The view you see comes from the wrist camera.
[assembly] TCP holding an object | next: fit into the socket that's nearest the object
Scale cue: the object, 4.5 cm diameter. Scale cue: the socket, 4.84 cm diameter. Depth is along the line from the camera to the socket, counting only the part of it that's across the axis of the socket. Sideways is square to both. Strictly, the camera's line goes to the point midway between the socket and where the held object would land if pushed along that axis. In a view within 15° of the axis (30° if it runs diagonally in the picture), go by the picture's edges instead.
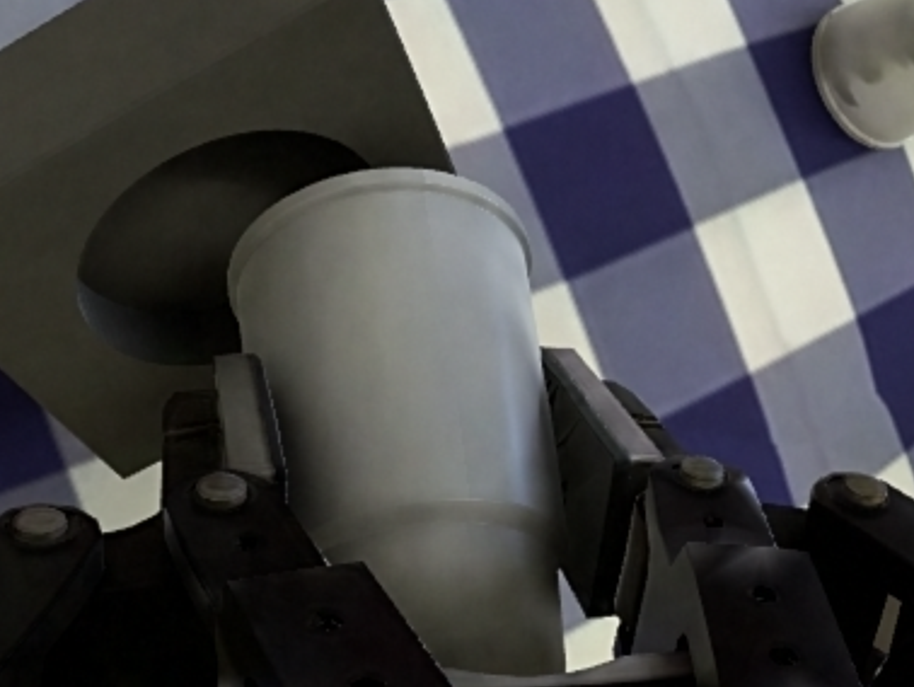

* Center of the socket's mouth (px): (235, 257)
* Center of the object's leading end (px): (379, 271)
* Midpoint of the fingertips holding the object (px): (389, 405)
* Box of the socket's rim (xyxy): [76, 129, 385, 366]
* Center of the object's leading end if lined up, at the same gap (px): (254, 300)
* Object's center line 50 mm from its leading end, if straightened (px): (524, 554)
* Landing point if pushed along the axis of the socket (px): (357, 230)
